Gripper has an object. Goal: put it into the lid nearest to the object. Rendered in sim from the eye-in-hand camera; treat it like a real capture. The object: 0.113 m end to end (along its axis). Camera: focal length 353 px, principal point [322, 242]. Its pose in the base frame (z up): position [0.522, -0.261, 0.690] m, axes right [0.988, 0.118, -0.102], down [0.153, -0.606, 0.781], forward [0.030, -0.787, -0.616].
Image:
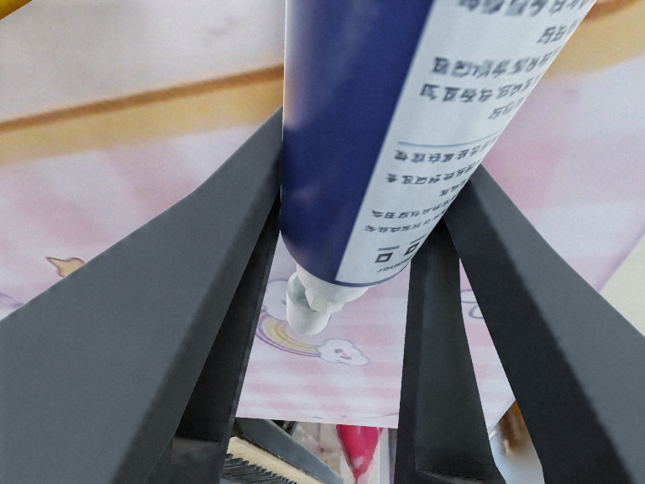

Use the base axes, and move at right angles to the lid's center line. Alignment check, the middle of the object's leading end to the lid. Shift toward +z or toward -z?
-z

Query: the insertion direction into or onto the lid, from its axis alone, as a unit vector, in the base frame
[0.00, -1.00, 0.00]

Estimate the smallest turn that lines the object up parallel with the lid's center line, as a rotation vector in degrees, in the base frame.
[-7, 0, 1]

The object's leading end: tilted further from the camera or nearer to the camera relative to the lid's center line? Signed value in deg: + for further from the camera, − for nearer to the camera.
7

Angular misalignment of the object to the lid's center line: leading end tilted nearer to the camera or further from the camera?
further

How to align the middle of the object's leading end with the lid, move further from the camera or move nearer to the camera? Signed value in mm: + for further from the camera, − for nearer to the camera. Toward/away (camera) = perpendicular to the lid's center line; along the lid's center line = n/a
5

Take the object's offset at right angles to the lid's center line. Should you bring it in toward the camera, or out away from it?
Out away from it
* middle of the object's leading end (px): [326, 294]
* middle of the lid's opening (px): [312, 288]
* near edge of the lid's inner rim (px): [308, 307]
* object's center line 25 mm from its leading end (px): [337, 260]
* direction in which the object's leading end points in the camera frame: [-0.12, 0.51, 0.85]
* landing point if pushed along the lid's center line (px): [323, 304]
